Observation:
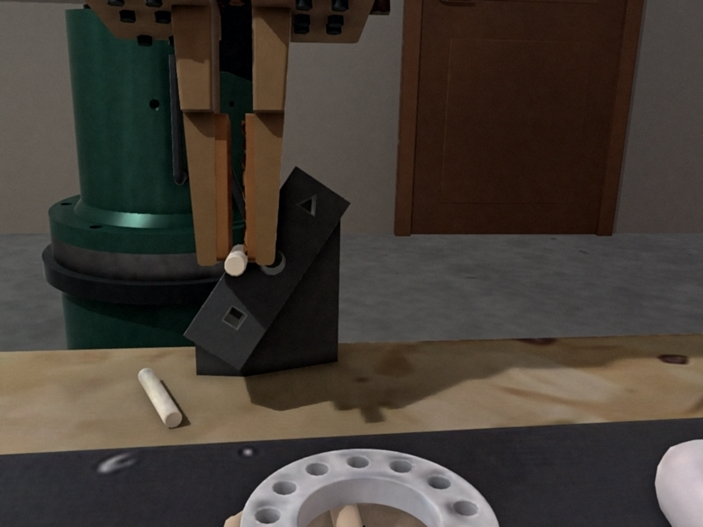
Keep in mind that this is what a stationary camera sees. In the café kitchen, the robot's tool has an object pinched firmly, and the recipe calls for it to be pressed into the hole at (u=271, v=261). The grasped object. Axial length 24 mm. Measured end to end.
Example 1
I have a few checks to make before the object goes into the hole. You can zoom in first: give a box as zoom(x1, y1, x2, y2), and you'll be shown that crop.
zoom(170, 190, 320, 340)
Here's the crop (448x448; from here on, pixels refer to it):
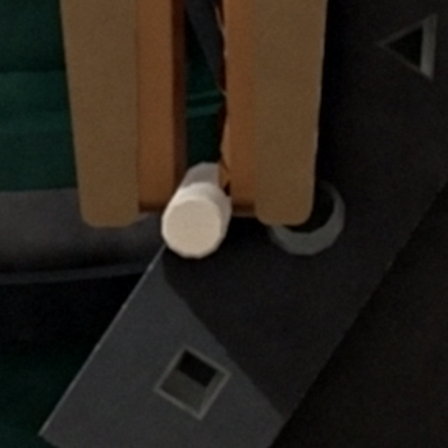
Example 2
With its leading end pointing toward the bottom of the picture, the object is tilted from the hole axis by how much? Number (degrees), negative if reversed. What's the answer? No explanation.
-2.9
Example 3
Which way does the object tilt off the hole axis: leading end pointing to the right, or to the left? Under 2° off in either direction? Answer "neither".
neither
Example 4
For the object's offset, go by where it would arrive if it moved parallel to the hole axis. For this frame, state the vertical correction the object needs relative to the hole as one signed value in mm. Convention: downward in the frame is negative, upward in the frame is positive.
-2.2 mm
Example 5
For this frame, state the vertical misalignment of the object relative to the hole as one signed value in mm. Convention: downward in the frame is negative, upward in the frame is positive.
+2.2 mm
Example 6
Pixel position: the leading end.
(208, 189)
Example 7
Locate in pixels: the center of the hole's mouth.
(303, 213)
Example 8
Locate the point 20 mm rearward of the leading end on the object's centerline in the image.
(195, 220)
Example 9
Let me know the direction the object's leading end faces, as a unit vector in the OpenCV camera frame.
[-0.11, -0.13, 0.99]
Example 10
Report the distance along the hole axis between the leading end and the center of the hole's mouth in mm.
Hard to tell from nearly end-on: roughly 0 to 5 mm. A side view would help.
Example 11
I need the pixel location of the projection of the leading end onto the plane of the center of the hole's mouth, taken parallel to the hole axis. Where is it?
(208, 189)
